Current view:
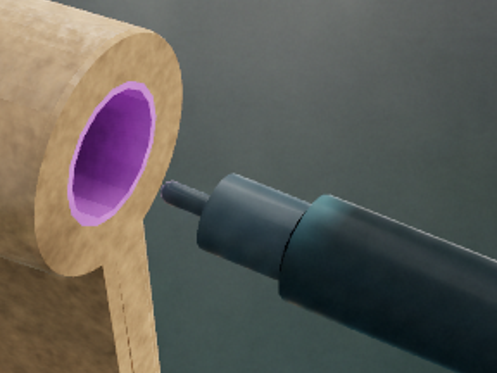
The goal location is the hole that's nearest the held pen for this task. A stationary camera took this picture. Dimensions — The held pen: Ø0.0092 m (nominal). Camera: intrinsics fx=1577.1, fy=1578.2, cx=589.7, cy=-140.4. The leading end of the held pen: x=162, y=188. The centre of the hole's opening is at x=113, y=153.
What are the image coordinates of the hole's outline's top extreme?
x=138, y=89

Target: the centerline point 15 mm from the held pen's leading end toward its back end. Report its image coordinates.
x=317, y=251

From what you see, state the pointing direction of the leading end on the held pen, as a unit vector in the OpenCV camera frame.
[-0.92, -0.30, 0.23]

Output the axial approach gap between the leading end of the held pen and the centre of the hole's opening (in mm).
6.3

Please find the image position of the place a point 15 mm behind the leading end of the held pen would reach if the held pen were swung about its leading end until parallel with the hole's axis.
x=319, y=239

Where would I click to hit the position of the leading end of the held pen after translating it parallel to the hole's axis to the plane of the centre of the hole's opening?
x=98, y=168

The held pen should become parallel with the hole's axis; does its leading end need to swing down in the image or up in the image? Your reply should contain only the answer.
down

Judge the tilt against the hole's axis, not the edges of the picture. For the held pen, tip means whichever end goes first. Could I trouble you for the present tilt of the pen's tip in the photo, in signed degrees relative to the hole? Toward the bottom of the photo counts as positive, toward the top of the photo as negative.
-4°

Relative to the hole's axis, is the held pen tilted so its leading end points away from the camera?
no

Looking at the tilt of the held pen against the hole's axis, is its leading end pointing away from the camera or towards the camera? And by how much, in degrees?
3 deg towards

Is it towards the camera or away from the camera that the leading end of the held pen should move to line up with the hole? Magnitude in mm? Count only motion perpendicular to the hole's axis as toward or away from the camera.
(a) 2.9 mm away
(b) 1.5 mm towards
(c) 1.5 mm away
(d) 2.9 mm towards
c

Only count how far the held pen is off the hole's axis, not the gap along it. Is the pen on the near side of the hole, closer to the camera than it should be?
Yes

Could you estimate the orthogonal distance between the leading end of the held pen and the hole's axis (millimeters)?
2.1
